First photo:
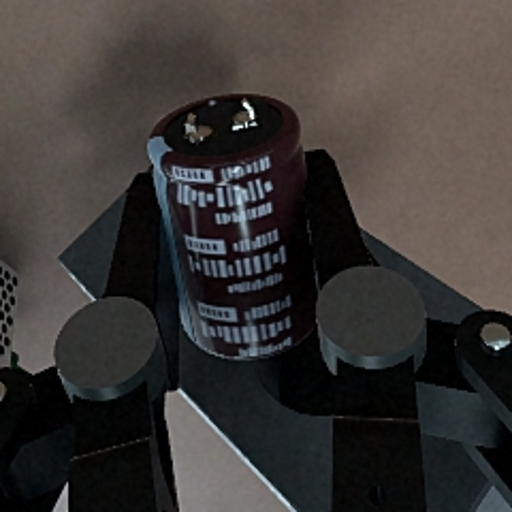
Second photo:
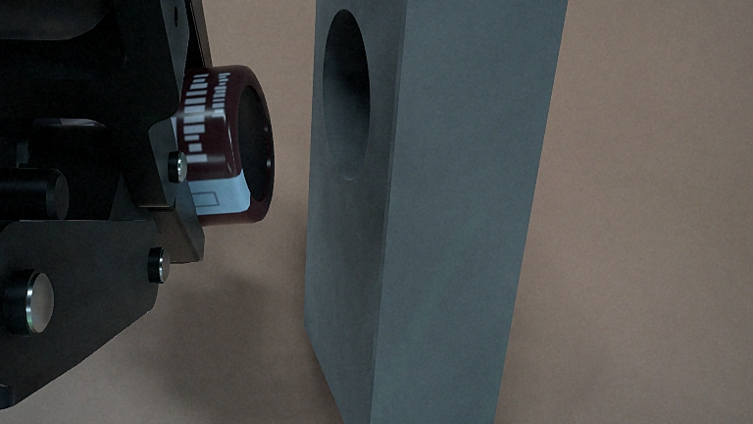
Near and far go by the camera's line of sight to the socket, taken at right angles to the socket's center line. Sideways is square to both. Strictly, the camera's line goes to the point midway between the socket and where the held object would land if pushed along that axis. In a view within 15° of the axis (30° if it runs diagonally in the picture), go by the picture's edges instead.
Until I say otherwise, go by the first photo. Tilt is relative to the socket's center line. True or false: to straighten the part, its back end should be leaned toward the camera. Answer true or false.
true

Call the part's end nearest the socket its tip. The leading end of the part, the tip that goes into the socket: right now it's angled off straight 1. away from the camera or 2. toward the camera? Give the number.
2

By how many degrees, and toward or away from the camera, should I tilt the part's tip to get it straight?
18 degrees, away from the camera.

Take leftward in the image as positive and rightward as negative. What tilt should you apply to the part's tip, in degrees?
-17°

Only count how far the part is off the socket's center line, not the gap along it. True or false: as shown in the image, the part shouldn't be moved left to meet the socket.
True
